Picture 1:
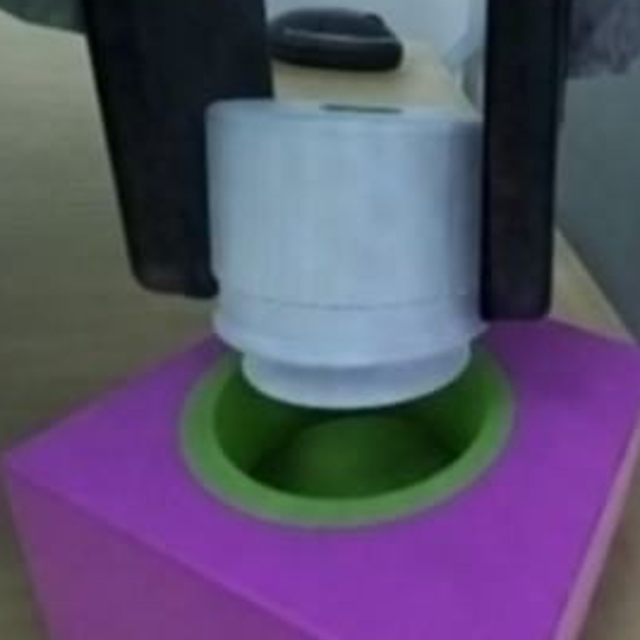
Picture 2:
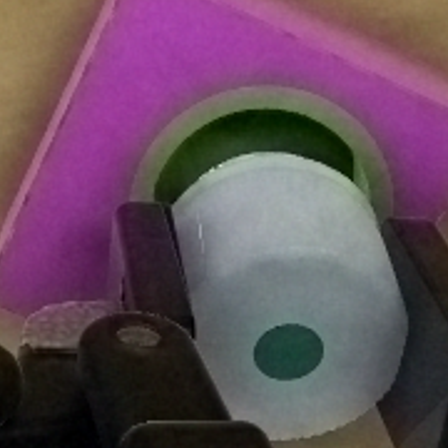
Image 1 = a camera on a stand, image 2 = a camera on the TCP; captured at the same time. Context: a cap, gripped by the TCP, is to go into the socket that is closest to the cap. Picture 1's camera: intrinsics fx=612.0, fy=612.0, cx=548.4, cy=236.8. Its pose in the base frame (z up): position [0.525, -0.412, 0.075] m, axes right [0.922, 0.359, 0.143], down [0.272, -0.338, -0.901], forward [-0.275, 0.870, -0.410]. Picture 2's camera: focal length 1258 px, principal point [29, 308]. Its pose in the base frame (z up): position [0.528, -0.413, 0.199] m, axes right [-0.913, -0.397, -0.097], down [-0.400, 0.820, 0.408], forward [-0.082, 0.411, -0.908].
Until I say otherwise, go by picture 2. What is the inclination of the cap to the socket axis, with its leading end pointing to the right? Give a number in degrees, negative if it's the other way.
-1

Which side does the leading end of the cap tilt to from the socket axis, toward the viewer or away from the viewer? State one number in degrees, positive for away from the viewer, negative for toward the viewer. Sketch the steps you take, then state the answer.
If it were straight, the cap would be seen about 21° from end-on
It's seen about 32° from end-on
Its tail end leans 32 - 21 = 11° away from the viewer, so its leading end points toward the viewer
=> -11

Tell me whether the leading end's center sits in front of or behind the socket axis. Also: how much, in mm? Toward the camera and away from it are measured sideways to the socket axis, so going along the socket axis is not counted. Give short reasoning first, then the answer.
Picture 2: leading end at [261, 231], socket at [259, 214]
Picture 1: leading end at [362, 353], socket at [359, 395]
Let g be the gap along the axis, d the offset away from picture 2's camera, and s the offset to the right in picture 2
s ≈ -0.2 mm
In picture 2 it looks 2.5 mm out along the axis: 0.35 g + 0.94 d = 2.5
In picture 1 it looks 4.8 mm out along the axis: 0.77 g + 0.64 d - 0.02 s = 4.8
Solving: g = 5.8 mm, d = 0.5 mm
=> behind, 0.5 mm
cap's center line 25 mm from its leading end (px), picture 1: [362, 143]
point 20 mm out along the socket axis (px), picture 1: [362, 249]
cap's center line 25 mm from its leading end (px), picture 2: [284, 334]
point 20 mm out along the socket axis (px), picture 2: [270, 266]
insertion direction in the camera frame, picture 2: [0.10, -0.41, 0.91]
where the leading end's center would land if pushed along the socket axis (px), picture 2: [258, 217]
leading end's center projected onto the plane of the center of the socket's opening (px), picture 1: [361, 392]
